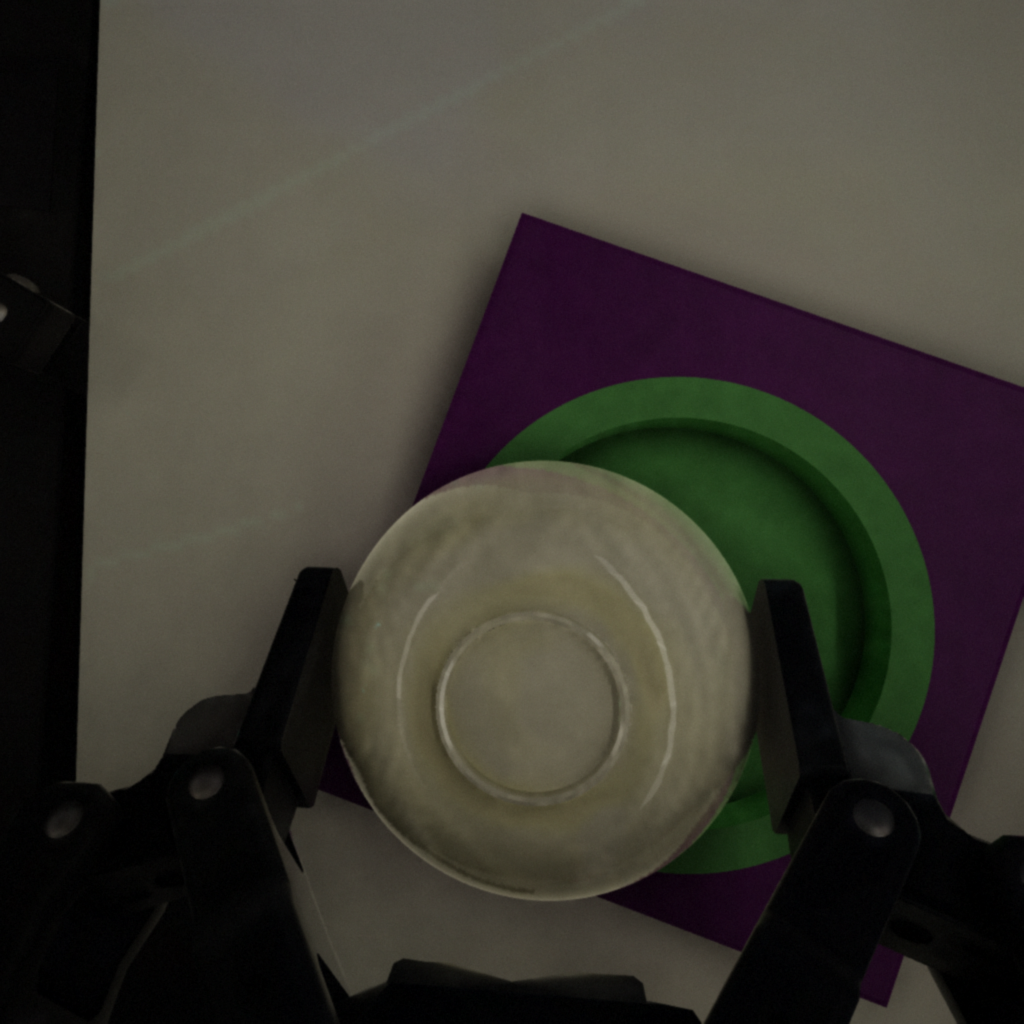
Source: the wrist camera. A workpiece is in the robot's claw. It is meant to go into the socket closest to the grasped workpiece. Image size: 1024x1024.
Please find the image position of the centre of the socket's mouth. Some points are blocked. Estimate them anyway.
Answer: [681, 621]
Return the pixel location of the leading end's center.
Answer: [543, 668]
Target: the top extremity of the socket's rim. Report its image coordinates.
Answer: [678, 415]
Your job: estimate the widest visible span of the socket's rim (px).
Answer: 421 px
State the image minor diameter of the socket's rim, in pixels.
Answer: 407 px
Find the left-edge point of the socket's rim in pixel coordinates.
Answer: [473, 621]
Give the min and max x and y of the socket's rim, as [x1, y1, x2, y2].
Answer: [475, 419, 890, 828]
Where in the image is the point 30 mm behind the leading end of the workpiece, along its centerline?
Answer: [534, 695]
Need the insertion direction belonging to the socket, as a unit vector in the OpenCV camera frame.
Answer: [0.02, 0.05, 1.00]
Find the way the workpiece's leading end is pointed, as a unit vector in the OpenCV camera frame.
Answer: [0.09, 0.06, 0.99]
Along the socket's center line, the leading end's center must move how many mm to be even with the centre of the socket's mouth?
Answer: Unclear from nearly end-on: about 6 to 23 mm. A look from the side would settle it.
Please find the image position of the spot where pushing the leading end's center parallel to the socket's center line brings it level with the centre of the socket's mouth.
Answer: [542, 659]
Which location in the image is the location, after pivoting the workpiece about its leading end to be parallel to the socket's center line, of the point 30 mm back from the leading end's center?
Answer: [547, 697]
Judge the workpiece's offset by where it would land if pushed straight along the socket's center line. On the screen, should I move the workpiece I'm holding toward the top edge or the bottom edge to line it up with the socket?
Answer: top
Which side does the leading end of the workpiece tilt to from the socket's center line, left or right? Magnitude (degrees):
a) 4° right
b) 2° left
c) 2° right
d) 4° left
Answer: a
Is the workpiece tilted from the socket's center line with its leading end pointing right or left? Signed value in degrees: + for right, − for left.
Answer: 4
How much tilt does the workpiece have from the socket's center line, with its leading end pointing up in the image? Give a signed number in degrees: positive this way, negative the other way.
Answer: -1
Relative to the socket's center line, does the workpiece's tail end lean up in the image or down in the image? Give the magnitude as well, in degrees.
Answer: up, 1°
